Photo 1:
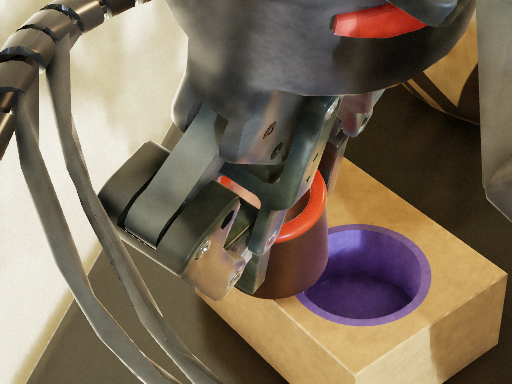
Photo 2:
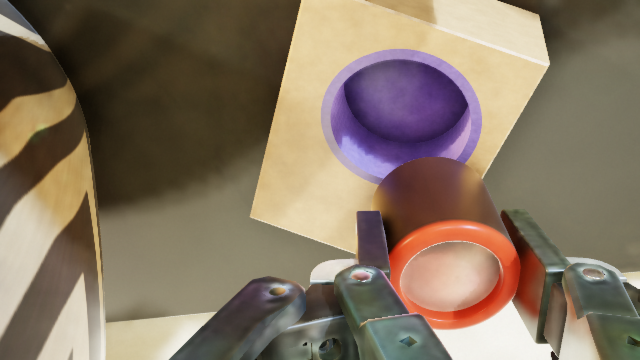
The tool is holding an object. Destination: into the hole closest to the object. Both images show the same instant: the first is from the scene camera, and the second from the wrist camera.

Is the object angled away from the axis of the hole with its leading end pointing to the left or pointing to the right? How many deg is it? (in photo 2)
left, 11°

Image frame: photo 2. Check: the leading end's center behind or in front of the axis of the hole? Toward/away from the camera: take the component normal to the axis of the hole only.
behind

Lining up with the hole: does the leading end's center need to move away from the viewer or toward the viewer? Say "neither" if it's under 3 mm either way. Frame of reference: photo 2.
toward

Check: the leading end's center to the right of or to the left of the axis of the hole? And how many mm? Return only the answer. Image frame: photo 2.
right, 13 mm

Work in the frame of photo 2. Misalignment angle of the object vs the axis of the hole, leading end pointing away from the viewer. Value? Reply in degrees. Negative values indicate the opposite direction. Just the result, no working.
7

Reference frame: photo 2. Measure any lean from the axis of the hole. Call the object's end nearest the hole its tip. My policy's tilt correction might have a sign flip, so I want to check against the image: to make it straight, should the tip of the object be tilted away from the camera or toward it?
The tip should be tilted toward the camera.
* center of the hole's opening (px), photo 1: (359, 272)
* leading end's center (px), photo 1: (273, 252)
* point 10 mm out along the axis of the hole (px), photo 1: (359, 251)
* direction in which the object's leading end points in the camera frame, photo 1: [0.07, 0.59, 0.80]
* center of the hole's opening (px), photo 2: (399, 124)
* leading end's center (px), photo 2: (429, 208)
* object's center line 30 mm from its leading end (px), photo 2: (444, 267)
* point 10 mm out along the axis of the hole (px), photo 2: (395, 142)
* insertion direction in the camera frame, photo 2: [0.22, -0.60, 0.77]
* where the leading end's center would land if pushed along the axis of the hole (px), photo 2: (430, 198)
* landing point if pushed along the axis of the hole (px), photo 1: (273, 262)

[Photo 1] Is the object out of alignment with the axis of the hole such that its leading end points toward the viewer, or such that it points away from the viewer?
away

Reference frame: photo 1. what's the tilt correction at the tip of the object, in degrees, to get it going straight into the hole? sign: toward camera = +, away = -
+13°
